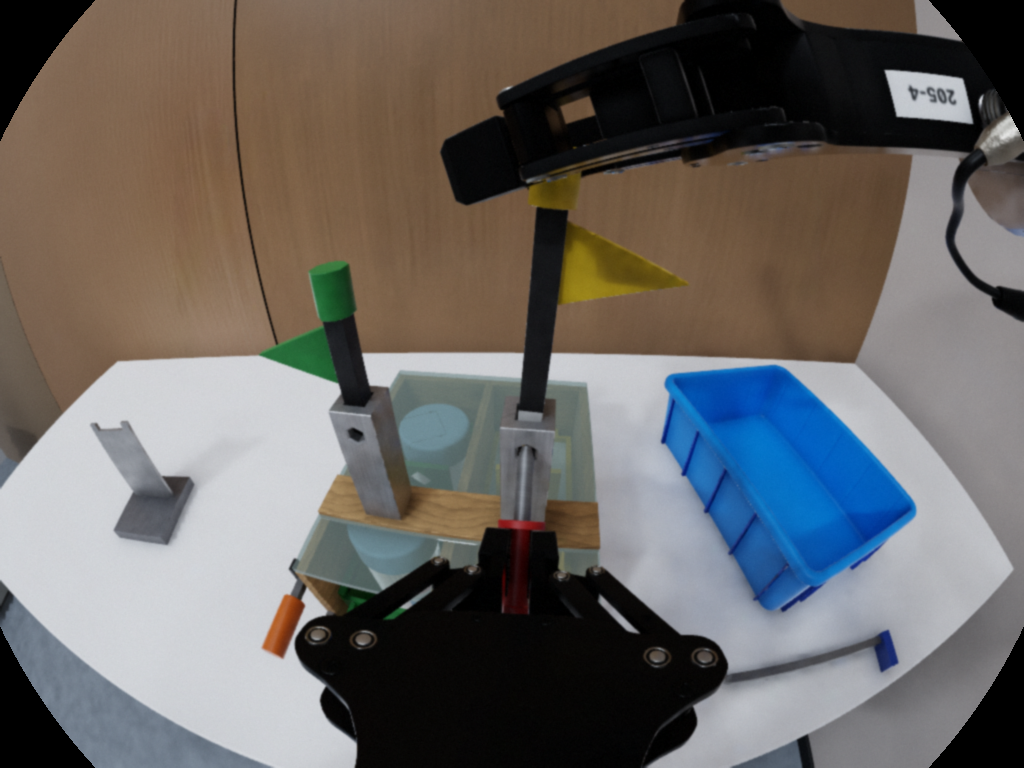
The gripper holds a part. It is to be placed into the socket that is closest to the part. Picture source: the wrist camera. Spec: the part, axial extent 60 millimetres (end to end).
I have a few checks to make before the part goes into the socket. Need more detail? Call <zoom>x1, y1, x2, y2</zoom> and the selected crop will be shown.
<zoom>450, 420, 590, 560</zoom>
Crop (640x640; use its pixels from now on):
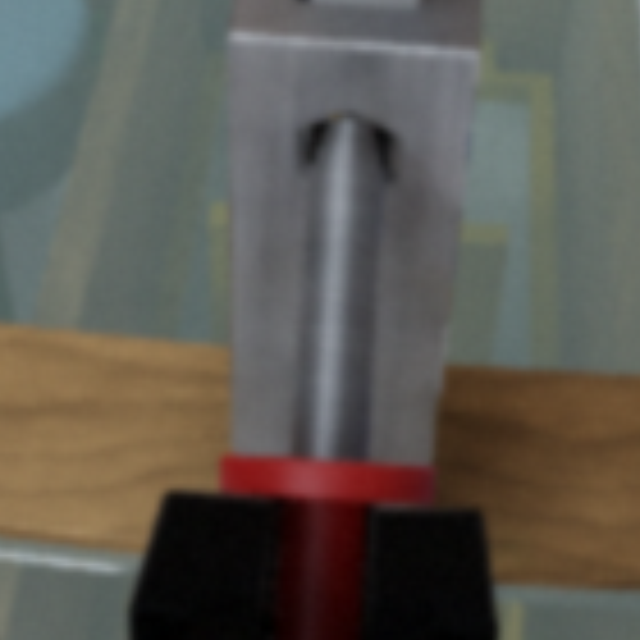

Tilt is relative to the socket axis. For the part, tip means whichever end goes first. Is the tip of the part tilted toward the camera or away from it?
toward

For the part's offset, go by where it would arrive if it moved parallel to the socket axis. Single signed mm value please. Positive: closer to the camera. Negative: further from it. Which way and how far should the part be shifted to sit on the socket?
-6.6

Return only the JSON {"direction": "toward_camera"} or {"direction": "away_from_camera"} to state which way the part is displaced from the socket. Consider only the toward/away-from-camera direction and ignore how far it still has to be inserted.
{"direction": "toward_camera"}

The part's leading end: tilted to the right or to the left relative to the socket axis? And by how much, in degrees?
left, 3°
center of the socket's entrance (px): (347, 153)
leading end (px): (350, 119)
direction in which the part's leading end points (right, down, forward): [0.07, -0.93, 0.35]
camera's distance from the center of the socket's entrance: 14.8 cm
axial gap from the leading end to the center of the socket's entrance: 2.8 mm
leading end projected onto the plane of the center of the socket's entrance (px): (352, 95)
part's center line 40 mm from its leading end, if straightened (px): (303, 545)
